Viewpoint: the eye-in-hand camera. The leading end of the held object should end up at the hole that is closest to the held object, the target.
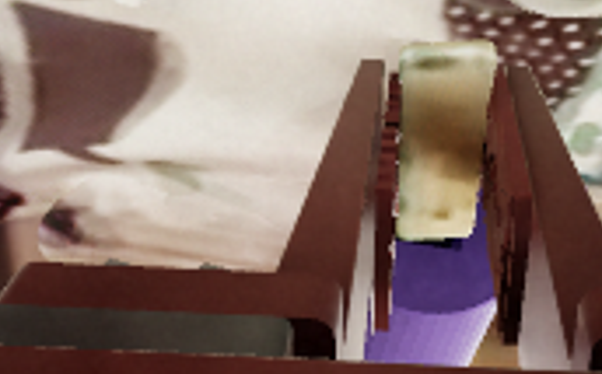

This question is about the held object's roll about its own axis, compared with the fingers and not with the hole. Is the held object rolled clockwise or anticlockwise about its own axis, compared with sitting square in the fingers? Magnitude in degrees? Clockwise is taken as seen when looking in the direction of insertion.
3 degrees anticlockwise
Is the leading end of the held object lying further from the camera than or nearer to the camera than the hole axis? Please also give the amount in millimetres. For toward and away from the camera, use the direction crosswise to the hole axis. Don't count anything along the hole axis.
8.4 mm nearer
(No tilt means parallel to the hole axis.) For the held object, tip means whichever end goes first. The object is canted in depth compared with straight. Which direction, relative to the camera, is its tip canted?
Toward the camera
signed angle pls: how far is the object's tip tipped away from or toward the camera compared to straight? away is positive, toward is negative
-6°
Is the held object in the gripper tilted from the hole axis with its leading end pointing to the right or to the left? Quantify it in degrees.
13 degrees right
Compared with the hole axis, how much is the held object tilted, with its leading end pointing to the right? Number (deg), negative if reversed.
+13
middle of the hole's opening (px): (421, 231)
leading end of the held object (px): (432, 234)
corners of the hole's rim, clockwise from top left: (381, 212), (462, 226), (462, 251), (379, 237)
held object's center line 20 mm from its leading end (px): (438, 140)
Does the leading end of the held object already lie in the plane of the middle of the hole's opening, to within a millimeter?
no
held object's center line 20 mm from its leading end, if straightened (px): (461, 156)
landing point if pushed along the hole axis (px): (420, 267)
